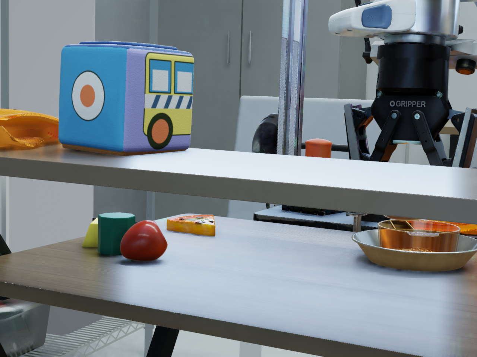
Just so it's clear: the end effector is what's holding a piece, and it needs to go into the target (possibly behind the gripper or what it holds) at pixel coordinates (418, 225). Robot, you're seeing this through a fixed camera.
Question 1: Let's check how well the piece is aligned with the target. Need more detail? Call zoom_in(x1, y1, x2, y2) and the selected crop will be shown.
zoom_in(277, 110, 477, 310)
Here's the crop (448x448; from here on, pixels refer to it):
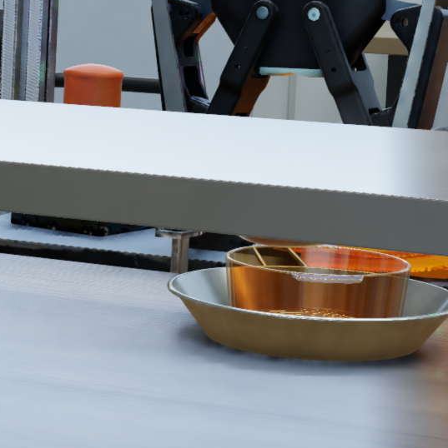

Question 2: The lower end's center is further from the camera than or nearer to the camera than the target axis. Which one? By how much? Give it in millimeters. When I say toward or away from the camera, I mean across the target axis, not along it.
Can't tell exactly from this view: somewhere between 4 mm nearer and 9 mm further. I'd look again from closer, or from another side.

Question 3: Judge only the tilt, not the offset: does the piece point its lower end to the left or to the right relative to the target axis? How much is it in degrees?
right, 1.5°

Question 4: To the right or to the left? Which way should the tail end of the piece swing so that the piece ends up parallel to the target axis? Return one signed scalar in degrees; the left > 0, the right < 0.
-1.5

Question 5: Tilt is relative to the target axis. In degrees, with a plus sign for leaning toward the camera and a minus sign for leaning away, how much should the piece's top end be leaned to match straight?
-7.3°

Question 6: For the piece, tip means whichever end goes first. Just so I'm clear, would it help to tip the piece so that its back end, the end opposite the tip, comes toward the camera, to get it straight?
No
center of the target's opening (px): (317, 259)
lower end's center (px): (289, 236)
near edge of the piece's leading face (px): (288, 250)
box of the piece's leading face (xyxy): [237, 223, 339, 250]
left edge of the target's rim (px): (228, 254)
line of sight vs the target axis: 80.9°
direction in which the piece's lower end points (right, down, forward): [0.02, 0.97, 0.23]

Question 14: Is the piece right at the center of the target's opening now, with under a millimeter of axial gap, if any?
no
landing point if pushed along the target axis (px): (287, 257)
